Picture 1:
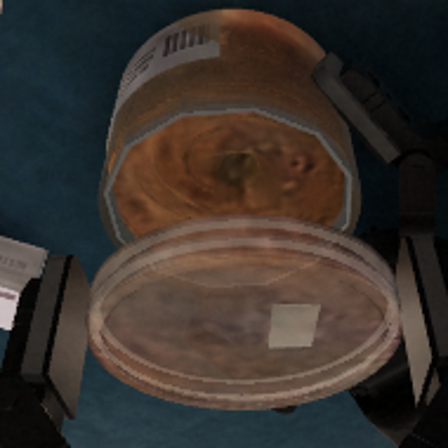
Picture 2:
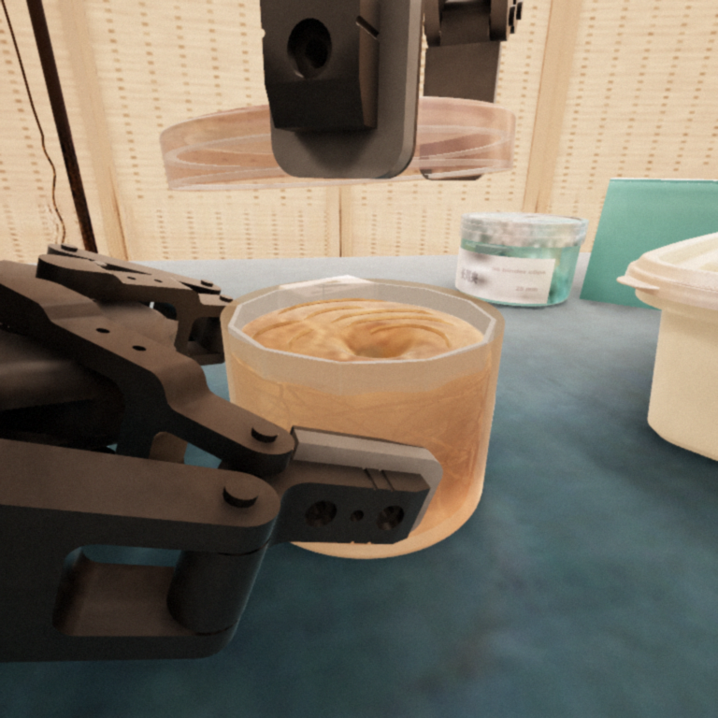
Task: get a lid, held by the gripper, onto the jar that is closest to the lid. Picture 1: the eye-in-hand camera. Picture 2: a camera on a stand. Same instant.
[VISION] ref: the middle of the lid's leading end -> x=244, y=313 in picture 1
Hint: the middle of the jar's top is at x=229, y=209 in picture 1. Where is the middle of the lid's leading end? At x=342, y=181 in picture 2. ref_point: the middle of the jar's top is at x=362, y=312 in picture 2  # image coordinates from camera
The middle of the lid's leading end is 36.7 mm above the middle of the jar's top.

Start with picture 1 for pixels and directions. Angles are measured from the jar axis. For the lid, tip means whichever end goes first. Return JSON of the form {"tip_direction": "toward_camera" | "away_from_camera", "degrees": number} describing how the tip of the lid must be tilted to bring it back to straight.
{"tip_direction": "away_from_camera", "degrees": 5}
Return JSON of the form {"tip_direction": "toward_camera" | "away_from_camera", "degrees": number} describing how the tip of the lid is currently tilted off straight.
{"tip_direction": "toward_camera", "degrees": 5}
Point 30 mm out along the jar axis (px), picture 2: x=364, y=208
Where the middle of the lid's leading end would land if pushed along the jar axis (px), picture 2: x=341, y=312
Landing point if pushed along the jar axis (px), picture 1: x=241, y=220
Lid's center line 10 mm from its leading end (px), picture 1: x=244, y=344
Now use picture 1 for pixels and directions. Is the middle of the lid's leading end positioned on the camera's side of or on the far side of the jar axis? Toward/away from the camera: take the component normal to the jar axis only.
Far side
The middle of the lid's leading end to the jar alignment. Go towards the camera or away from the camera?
Towards
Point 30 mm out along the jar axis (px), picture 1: x=230, y=283
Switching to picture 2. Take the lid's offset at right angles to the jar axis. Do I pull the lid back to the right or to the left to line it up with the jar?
right
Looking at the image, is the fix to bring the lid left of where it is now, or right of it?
The fix is to bring it right.
